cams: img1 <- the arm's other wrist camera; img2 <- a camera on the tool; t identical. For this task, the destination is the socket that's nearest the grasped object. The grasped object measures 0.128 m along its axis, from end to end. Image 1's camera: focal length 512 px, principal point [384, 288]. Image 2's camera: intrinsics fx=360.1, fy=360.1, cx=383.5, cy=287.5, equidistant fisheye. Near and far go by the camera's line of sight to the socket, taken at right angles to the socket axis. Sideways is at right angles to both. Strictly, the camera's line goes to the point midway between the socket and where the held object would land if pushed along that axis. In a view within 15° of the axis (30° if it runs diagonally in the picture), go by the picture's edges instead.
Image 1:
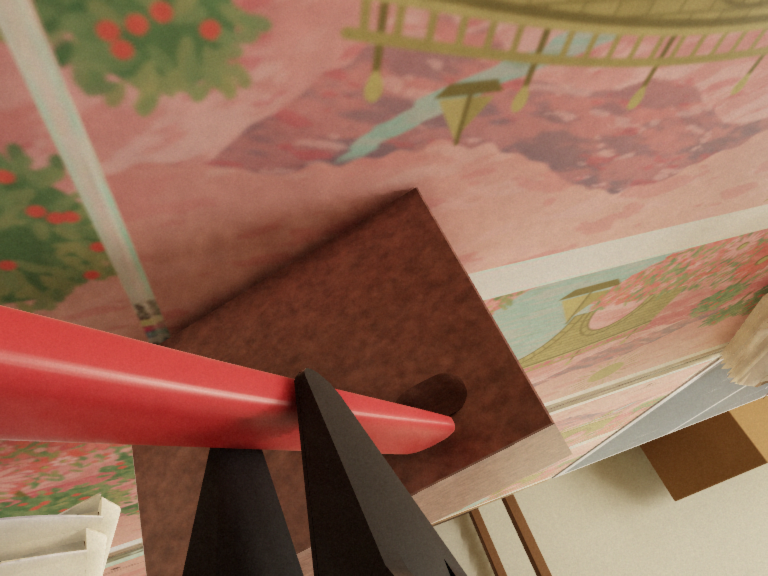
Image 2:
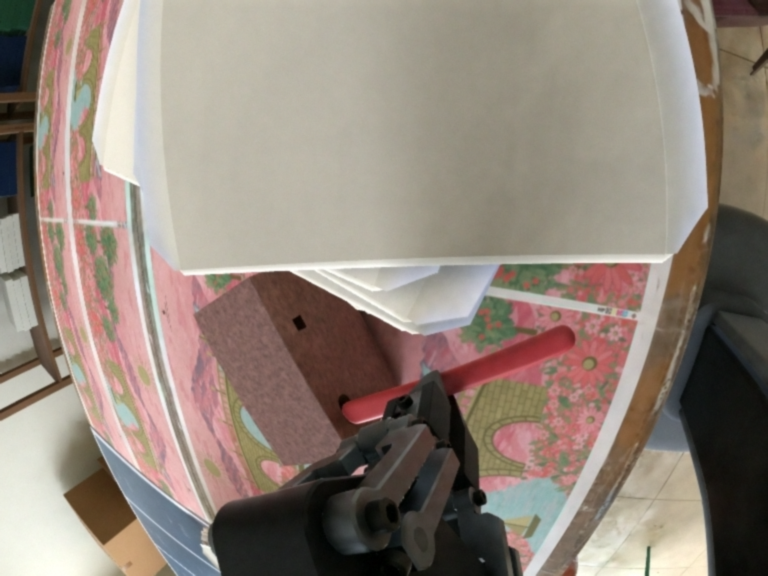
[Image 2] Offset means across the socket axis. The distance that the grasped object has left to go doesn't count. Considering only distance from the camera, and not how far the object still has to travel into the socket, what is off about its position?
It is too close to the camera
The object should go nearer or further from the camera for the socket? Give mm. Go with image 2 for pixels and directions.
Further, 9.0 mm.
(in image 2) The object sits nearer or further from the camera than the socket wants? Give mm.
Nearer, 9.0 mm.
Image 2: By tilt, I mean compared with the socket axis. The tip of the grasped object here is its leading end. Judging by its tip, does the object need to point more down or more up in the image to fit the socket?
up
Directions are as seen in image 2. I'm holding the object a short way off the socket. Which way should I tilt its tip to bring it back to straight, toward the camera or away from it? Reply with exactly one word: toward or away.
toward
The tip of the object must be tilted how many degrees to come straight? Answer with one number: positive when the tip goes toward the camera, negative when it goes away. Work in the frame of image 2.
+5°
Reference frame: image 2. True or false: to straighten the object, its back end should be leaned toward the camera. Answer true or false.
false
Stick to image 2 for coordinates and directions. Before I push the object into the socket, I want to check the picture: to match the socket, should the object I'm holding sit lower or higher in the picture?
higher
